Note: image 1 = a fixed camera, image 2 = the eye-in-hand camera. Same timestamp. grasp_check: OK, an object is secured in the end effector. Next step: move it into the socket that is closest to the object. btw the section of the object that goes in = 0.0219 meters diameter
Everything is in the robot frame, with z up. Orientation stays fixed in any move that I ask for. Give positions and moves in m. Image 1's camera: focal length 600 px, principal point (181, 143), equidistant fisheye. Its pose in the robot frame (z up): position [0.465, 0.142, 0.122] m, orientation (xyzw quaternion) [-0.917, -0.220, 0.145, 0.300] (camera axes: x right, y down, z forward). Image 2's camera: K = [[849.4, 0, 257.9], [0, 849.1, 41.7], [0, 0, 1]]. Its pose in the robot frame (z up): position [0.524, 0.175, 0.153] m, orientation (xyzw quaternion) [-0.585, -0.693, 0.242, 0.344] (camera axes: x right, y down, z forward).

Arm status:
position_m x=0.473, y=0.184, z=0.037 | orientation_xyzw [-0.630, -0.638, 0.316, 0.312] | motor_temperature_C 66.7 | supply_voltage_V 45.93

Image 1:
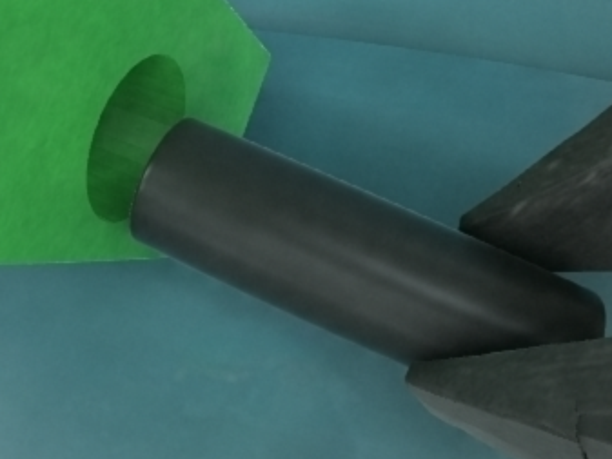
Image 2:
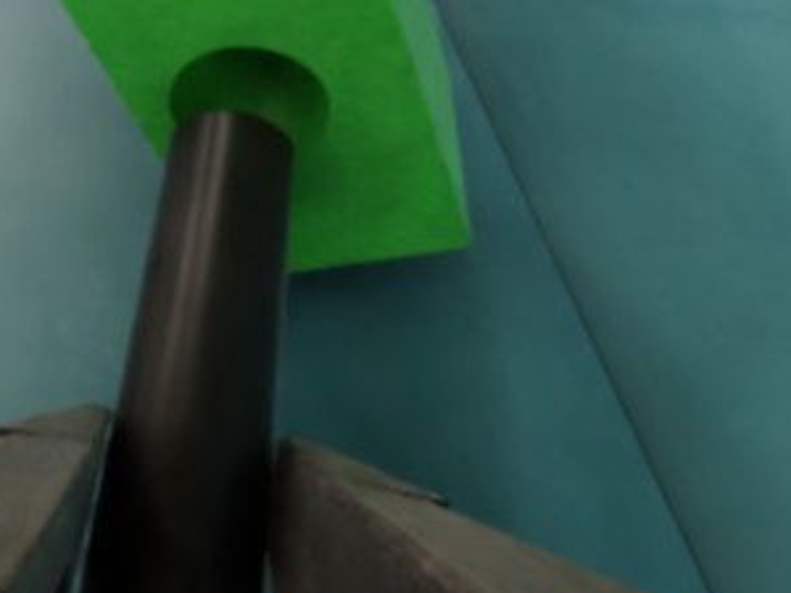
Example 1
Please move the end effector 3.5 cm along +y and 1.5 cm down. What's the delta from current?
x=0.000, y=0.035, z=-0.015
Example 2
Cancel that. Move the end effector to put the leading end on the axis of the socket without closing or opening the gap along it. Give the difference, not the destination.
x=0.000, y=0.001, z=0.006
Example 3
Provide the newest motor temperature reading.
66.7 C
